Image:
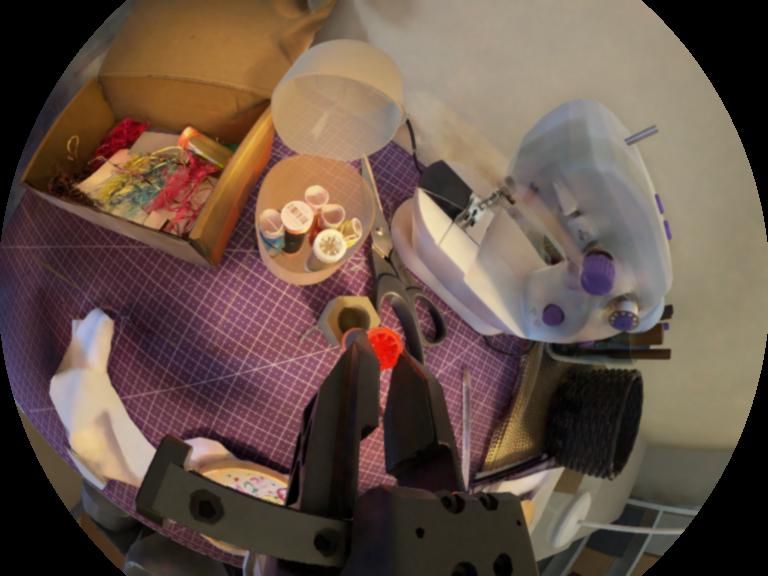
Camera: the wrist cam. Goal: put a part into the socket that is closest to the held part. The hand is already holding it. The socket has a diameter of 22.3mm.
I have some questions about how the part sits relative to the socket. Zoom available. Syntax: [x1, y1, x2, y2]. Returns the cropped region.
[290, 270, 420, 400]
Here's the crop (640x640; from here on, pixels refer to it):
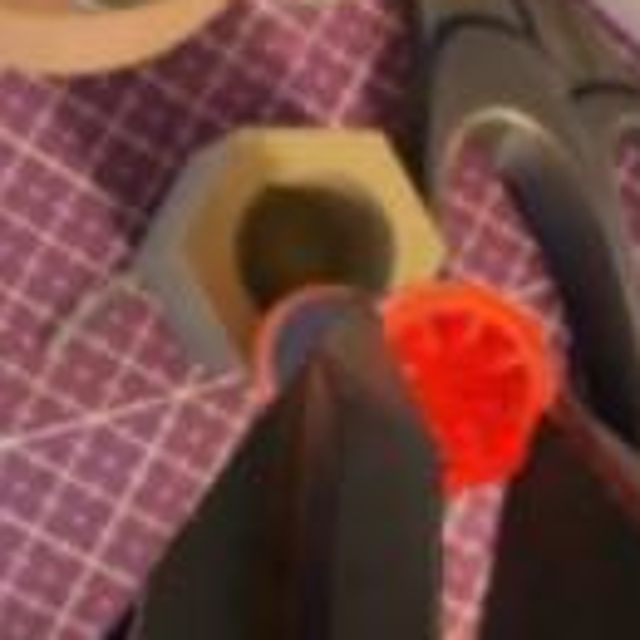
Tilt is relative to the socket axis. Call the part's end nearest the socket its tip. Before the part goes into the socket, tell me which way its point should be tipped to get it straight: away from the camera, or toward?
Toward
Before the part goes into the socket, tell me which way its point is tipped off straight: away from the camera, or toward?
Away
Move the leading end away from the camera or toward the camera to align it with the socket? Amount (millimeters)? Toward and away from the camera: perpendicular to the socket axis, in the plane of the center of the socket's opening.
0.3 mm away
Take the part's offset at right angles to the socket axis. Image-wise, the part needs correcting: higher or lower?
Higher
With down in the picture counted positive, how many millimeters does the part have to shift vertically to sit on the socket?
-13.9 mm
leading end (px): [326, 358]
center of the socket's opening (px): [317, 251]
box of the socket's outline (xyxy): [234, 167, 396, 335]
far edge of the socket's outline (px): [396, 253]
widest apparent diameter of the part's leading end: 147 px
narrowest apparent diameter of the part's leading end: 143 px
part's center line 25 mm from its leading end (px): [372, 369]
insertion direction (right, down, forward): [-0.40, 0.15, 0.90]
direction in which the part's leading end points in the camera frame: [-0.30, 0.15, 0.94]
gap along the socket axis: 5.1 mm
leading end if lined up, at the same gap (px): [328, 250]
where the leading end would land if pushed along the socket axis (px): [314, 357]
